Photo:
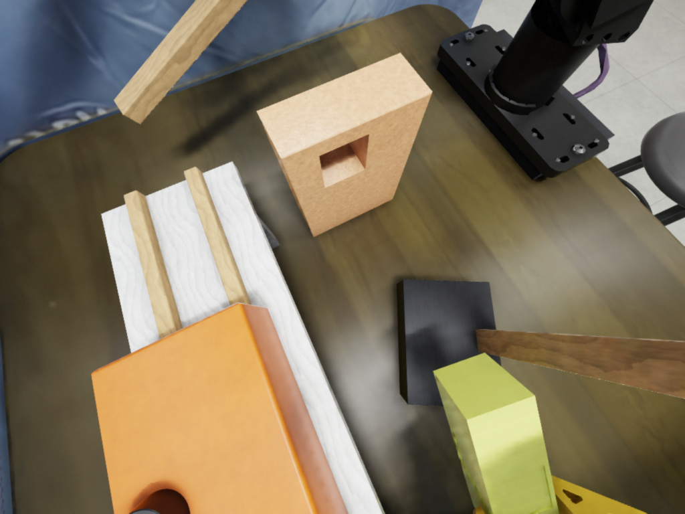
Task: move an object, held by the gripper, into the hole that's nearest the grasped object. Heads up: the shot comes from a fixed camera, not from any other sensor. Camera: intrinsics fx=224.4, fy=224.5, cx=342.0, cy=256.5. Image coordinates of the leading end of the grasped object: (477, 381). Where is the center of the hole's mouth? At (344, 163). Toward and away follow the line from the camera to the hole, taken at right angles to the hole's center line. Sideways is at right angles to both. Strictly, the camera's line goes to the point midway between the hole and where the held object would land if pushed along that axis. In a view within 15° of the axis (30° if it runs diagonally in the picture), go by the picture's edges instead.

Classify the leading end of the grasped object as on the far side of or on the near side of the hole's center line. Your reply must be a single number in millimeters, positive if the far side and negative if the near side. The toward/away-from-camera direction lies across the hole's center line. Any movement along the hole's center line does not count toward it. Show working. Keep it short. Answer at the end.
Leading end at (477, 381), hole at (344, 163)
Gap along the axis ≈ 137.0 mm
Pushed straight in, it lands at (344, 163)
Its miss has a component of 0.2 px to the far side
Scale that way ≈ 0.94 px/mm
Offset = 0.2 / 0.94 = 0.2 mm
So: 0.2
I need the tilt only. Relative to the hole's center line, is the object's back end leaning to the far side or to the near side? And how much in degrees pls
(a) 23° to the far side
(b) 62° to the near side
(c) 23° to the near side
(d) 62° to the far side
a
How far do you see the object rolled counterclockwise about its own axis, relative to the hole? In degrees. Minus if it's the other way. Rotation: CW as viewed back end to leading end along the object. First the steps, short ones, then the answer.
Across its leading end, its midline runs from (447, 392) to (506, 371)
Matched to the hole, that would run from (449, 394) to (504, 369)
So it's rolled about 5° counterclockwise
So: 5
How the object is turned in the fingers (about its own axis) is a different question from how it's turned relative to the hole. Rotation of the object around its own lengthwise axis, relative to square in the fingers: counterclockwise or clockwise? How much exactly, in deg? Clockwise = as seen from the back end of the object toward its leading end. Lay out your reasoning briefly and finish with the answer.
Across its leading end, its midline runs from (447, 392) to (506, 371)
Square in the fingers, that would run from (449, 394) to (503, 368)
So it's rolled about 6° counterclockwise
So: counterclockwise, 6°
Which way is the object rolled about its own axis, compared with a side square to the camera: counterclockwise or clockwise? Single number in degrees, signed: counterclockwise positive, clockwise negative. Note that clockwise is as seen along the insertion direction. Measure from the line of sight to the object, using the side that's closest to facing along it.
-25
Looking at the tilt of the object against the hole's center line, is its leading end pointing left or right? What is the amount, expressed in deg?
right, 14°
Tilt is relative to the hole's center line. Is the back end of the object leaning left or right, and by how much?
Left, 14°
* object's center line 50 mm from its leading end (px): (497, 461)
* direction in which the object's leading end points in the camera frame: [-0.32, -0.93, -0.18]
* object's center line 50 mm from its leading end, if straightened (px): (549, 500)
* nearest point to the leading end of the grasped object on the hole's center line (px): (477, 381)
